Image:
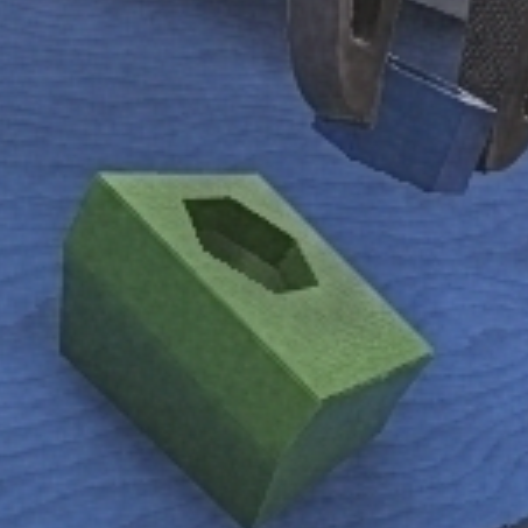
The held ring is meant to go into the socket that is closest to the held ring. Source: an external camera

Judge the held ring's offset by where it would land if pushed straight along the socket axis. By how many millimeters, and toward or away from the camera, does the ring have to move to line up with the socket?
12.5 mm away from the camera.
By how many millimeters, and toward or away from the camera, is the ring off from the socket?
12.5 mm toward the camera.
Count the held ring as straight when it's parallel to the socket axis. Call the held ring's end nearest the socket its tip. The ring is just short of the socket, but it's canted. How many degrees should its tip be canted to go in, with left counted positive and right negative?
+13°
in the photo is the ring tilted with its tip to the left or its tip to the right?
right
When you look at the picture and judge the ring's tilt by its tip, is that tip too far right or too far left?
The tip is too far right.
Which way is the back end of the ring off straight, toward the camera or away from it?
Away from the camera, by 8°.
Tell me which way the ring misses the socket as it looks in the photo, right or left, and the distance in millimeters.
Right, 10.3 millimeters
